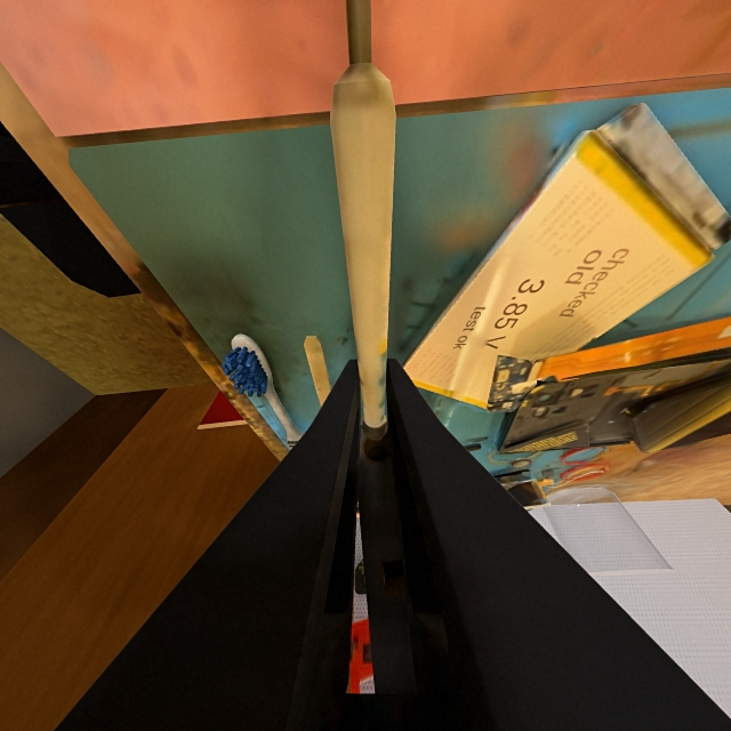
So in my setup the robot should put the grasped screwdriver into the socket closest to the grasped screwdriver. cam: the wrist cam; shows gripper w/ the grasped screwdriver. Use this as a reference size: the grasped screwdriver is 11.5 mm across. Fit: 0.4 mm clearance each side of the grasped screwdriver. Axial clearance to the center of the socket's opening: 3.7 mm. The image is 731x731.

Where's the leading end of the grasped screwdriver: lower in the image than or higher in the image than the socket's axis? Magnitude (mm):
6 mm higher

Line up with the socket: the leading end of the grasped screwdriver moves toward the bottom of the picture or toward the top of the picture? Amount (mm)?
6 mm down

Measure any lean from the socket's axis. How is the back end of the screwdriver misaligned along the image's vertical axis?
Tilted up

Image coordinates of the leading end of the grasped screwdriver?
(374, 431)

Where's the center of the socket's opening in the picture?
(377, 447)

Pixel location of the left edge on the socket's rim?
(363, 447)

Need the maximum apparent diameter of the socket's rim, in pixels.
28

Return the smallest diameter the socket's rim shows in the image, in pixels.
27

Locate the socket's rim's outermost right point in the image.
(390, 447)

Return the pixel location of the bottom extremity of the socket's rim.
(377, 461)

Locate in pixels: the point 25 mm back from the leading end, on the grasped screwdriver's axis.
(373, 404)

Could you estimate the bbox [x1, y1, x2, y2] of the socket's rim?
[363, 433, 390, 461]

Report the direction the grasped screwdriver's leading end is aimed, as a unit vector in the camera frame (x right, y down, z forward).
[0.05, 0.64, 0.76]

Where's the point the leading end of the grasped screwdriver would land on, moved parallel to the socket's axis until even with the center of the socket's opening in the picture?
(374, 433)
